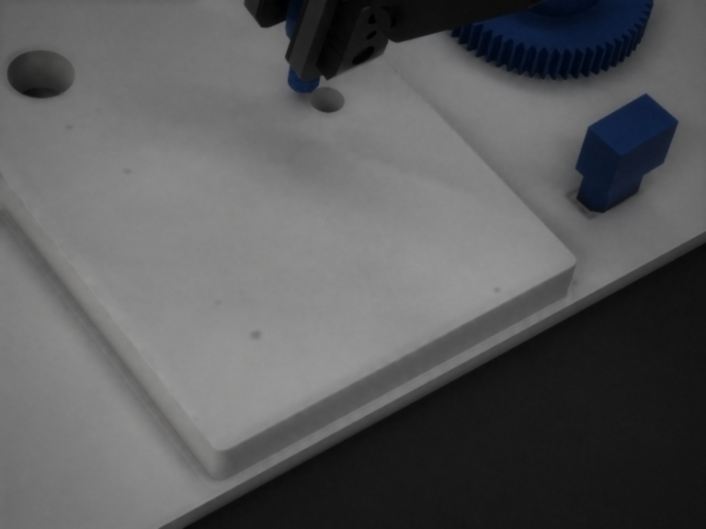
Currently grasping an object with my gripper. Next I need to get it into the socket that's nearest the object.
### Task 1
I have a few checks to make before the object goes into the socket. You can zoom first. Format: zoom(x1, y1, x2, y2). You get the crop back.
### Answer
zoom(230, 0, 380, 150)
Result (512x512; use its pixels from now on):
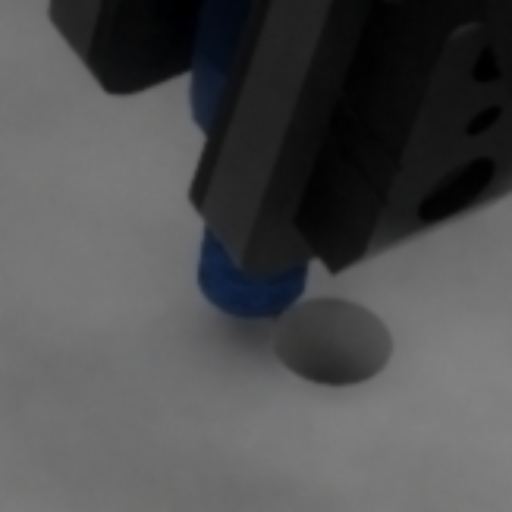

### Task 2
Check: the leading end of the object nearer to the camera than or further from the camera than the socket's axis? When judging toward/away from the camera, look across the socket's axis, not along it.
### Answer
Further

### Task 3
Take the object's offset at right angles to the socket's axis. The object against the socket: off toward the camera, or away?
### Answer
away

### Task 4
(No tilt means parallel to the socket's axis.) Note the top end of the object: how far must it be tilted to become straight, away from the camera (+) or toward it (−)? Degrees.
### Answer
7°

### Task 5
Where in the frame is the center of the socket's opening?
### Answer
(331, 339)

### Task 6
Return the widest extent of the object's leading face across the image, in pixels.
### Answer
109 px

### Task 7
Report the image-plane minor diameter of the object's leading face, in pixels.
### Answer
86 px

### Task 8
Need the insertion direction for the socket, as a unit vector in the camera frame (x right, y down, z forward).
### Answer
[-0.12, 0.63, 0.77]

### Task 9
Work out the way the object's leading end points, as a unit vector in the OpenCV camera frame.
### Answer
[-0.11, 0.52, 0.85]

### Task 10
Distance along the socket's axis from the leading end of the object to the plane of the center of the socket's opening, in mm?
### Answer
4 mm

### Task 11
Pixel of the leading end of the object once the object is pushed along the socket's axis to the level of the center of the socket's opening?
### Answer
(247, 311)
